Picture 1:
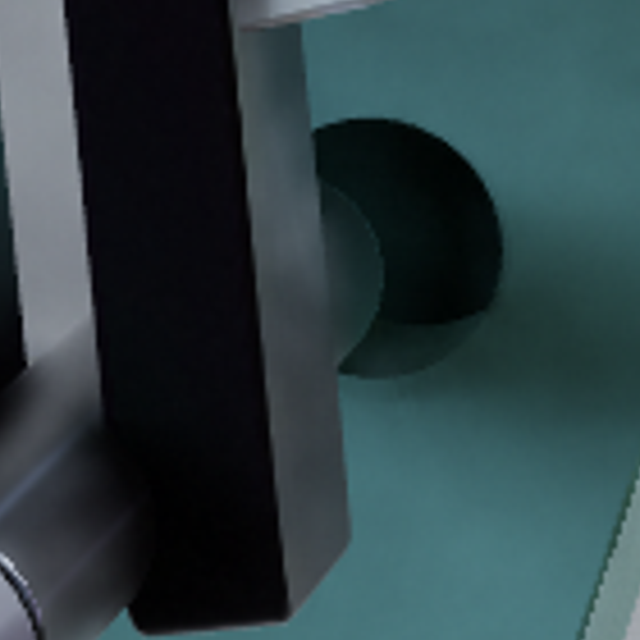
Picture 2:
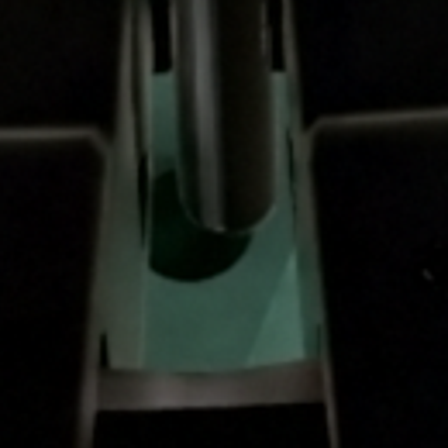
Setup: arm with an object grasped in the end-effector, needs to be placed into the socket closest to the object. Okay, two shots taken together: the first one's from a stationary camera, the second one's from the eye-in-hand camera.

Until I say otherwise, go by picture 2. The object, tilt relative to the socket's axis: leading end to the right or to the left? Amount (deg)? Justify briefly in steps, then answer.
Leading end at x=230, y=198
20 mm back along its center line: x=222, y=49
If it were straight, that would be at x=223, y=48
The difference has a component of 1.6 px to the left
At about 9.87 px/mm, that's 1.6 / 9.87 = 0.2 mm
Its rear end leans asin(0.2 / 20) = 1° that way, so its leading end points to the right
Answer: 1° right
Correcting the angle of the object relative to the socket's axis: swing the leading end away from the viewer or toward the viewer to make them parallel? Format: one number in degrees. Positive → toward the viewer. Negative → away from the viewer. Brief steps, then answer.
If it were straight, the object would be seen about 40° from end-on
It's seen about 40° from end-on
Its rear end leans 40 - 40 = 0°
Answer: 0
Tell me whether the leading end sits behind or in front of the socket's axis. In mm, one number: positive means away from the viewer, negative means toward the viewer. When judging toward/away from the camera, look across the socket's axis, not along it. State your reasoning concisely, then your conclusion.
Picture 2: leading end at x=230, y=198, socket at x=191, y=221
Picture 1: leading end at x=284, y=268, socket at x=372, y=248
Let g be the gap along the axis, d the offset away from picture 2's camera, and s the offset to the right in picture 2
s ≈ 4.1 mm
In picture 2 it looks 1.8 mm out along the axis: 0.64 g + 0.77 d - 0.01 s = 1.8
In picture 1 it looks -2.5 mm across the axis (right is positive): 0.78 d - 0.63 s = -2.5
Solving: g = 2.7 mm, d = 0.1 mm
Answer: 0.1
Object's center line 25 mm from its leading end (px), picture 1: x=207, y=346
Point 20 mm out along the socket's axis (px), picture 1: x=311, y=311
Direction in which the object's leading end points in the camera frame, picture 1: [0.12, -0.13, 0.98]
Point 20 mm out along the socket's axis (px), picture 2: x=184, y=73
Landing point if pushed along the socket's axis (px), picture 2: x=230, y=218
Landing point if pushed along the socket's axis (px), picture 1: x=292, y=259
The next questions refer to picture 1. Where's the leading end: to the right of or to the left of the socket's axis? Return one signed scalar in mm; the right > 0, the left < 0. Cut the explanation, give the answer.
-4.1
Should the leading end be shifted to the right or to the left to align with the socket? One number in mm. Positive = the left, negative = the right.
-4.1
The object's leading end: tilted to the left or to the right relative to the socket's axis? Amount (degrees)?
0°
